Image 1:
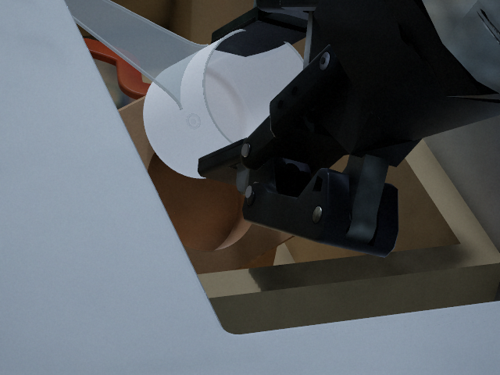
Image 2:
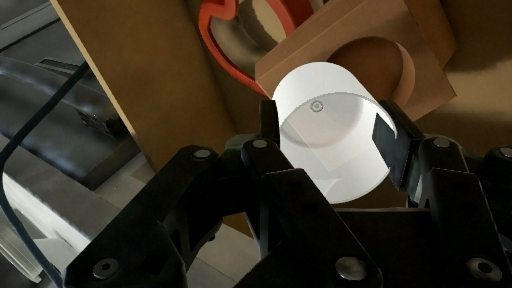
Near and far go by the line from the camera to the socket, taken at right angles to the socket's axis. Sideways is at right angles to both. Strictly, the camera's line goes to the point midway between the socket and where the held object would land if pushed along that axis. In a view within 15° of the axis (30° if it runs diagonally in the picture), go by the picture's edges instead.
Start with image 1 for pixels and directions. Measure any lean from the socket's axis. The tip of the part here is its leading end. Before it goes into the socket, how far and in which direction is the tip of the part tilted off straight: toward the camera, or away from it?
3.1° toward the camera
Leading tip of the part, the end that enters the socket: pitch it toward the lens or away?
Away
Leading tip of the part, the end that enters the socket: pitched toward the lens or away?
Toward the lens
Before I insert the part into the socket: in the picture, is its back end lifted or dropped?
Dropped
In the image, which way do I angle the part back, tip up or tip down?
Tip down
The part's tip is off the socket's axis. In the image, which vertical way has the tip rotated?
Up
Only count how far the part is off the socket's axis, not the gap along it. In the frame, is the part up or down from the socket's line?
It's up from the line in the frame.
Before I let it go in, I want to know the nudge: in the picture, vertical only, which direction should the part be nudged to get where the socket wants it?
Down
